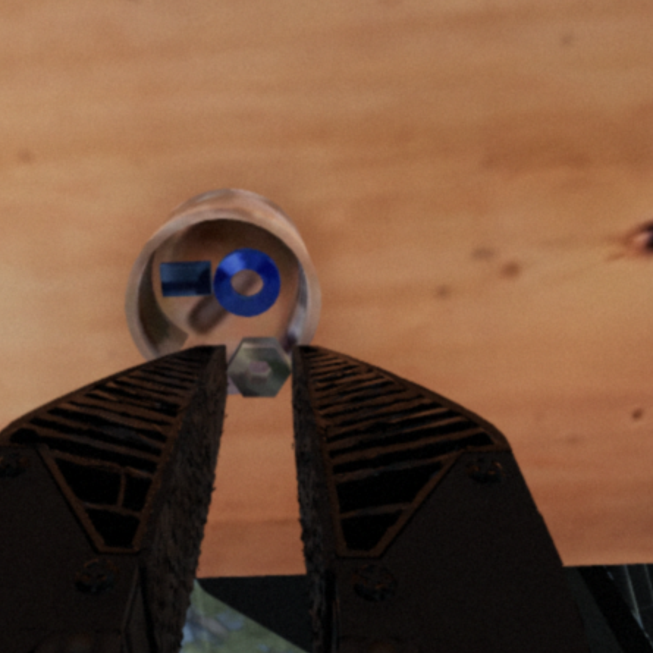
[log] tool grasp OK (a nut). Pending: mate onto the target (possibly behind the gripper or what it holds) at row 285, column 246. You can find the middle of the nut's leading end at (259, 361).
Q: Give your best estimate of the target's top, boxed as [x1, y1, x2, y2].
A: [212, 253, 280, 316]

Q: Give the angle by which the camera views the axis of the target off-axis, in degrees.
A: 18.6

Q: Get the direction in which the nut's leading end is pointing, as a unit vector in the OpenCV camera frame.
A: [0.05, -0.44, 0.90]

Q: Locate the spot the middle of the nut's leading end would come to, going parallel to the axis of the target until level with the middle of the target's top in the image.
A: (263, 318)

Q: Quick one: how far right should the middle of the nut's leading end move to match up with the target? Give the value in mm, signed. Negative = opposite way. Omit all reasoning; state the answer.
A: -5.2

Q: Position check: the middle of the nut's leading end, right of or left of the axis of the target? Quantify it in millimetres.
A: 5.2 mm right

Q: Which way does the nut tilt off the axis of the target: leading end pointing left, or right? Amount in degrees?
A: 0.8 degrees left

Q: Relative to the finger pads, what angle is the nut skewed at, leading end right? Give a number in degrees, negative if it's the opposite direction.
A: -0.1

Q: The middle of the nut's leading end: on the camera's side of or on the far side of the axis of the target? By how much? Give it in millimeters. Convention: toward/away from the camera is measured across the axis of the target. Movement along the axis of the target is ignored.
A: 7.6 mm to the far side

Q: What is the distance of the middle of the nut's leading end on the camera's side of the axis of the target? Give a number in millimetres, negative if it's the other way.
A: -7.6

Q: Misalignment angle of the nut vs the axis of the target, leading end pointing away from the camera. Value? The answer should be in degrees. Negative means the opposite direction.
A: -2.5
